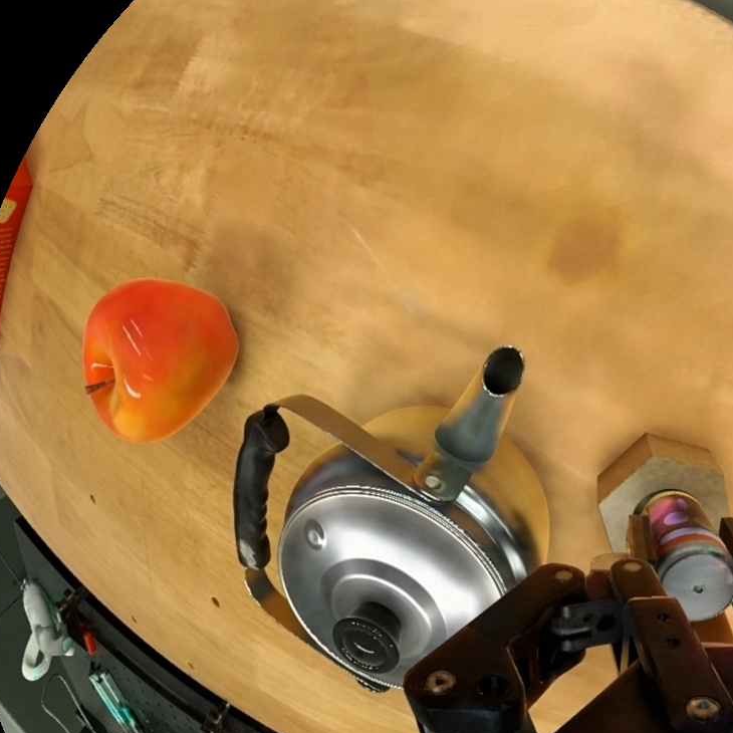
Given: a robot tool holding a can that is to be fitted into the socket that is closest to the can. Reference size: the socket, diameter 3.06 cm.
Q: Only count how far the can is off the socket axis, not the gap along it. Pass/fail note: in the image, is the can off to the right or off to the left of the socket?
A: Off to the right
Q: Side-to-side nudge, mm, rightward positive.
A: -2 mm
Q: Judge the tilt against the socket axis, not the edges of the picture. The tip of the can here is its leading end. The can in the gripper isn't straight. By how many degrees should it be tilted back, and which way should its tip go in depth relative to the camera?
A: 7°, tip toward the camera
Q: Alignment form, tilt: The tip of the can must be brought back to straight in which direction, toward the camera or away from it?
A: The tip must be brought back 7° toward the camera.
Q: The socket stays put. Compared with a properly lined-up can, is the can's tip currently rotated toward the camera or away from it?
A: The tip is rotated 7° away from the camera.
